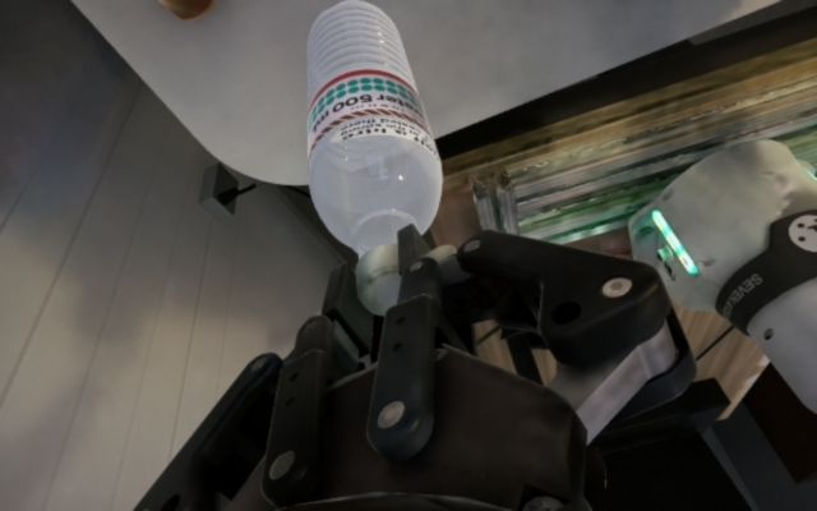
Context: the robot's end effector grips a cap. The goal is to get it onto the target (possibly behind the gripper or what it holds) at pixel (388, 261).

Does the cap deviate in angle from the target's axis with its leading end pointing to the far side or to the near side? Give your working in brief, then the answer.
Leading end at (389, 270)
10 mm back along its center line: (392, 287)
If it were straight, that would be at (392, 290)
The difference has a component of 2.5 px to the near side
At about 1.51 px/mm, that's 2.5 / 1.51 = 1.7 mm
Its tail end leans asin(1.7 / 10) = 10° that way, so its leading end points to the far side
So: far side
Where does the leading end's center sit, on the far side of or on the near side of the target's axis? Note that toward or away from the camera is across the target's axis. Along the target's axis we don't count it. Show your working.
Leading end at (389, 270), target at (388, 261)
Gap along the axis ≈ 3.1 mm
Pushed straight on, it lands at (388, 264)
Its miss has a component of 3.1 px to the far side
Scale that way ≈ 1.56 px/mm
Offset = 3.1 / 1.56 = 2.0 mm
So: far side
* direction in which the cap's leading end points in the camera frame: [-0.16, -0.63, 0.76]
